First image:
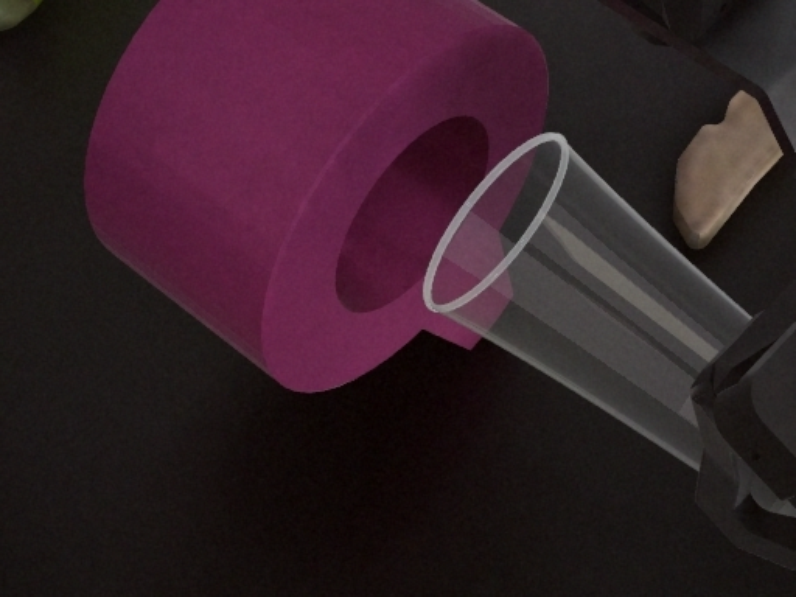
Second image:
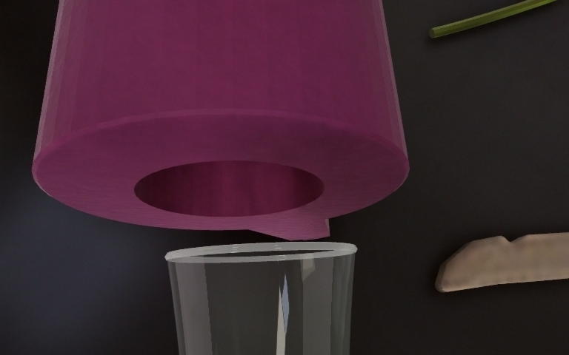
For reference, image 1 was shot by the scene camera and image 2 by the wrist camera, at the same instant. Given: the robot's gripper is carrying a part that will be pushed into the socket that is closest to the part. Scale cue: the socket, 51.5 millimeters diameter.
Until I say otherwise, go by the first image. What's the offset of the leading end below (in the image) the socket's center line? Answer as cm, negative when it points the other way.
-0.90
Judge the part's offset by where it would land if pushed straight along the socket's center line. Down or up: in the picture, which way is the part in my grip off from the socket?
up
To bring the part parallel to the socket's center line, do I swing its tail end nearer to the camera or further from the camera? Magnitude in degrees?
4° nearer
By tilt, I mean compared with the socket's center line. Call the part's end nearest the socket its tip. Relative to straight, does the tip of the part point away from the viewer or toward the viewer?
toward
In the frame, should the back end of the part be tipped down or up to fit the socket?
up
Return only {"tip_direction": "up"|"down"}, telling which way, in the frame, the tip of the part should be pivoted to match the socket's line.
{"tip_direction": "down"}
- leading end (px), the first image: (494, 222)
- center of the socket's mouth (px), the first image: (414, 216)
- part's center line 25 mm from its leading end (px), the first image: (582, 288)
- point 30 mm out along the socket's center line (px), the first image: (517, 288)
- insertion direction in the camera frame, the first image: [-0.74, -0.54, 0.40]
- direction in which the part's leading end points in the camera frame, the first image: [-0.74, -0.59, 0.33]
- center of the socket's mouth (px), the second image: (232, 194)
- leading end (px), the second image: (262, 251)
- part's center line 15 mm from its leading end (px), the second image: (264, 312)
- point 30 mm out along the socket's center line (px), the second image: (233, 307)
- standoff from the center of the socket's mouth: 1.67 cm
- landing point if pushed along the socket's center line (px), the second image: (260, 188)
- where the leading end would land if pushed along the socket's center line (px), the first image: (437, 183)
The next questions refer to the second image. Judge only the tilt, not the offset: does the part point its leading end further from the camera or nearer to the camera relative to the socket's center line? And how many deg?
5° nearer
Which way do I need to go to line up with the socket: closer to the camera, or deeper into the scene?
Deeper into the scene.
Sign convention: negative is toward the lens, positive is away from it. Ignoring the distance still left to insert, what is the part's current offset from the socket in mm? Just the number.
-4.8
